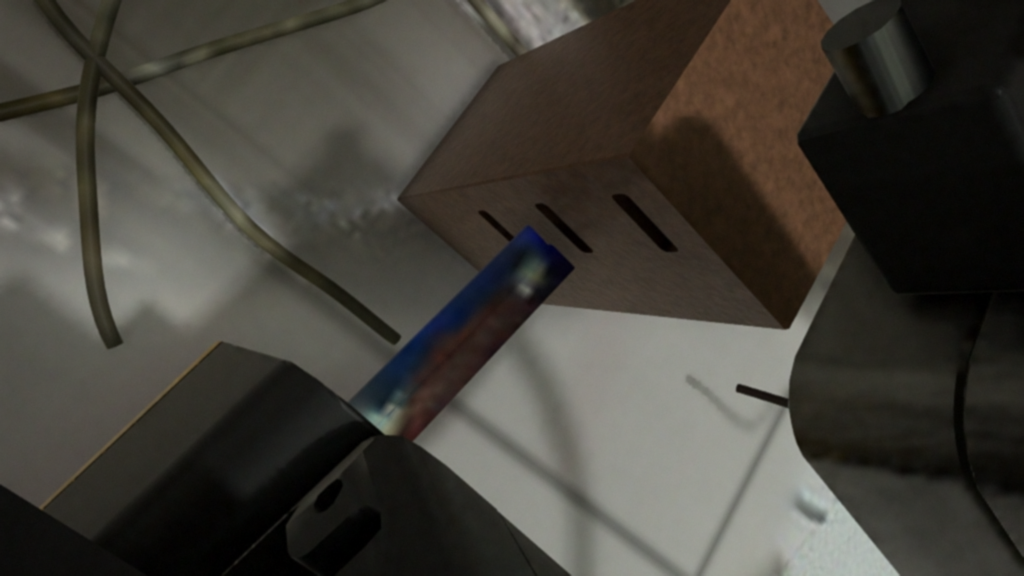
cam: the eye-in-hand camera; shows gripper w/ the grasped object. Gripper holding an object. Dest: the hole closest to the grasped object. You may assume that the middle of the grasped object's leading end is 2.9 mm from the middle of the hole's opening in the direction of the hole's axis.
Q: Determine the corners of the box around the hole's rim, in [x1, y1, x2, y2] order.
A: [532, 202, 595, 253]
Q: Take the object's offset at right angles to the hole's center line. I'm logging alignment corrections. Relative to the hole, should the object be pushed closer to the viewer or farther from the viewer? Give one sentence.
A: It should be pushed closer to the viewer.
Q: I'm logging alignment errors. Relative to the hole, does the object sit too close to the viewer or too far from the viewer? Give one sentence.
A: It sits too far from the viewer.
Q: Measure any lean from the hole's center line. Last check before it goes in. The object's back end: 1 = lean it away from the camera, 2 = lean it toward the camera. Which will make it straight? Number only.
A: 2
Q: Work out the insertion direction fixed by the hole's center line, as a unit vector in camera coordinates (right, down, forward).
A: [0.54, -0.80, 0.27]
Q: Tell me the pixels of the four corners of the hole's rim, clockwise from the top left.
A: [532, 204], [544, 202], [595, 252], [582, 253]
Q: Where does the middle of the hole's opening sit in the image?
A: [564, 228]
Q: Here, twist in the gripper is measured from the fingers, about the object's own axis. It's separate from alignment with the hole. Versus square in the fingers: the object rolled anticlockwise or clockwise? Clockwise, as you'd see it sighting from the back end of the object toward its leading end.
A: anticlockwise
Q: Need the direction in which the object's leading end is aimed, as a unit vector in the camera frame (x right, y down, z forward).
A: [0.69, -0.72, 0.08]
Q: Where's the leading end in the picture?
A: [552, 245]
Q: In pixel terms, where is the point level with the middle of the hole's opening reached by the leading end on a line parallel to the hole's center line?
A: [561, 232]
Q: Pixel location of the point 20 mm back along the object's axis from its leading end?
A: [470, 330]
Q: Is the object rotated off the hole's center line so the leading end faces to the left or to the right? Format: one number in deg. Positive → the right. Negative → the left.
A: 10
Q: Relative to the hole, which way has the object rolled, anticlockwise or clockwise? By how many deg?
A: 8 degrees anticlockwise
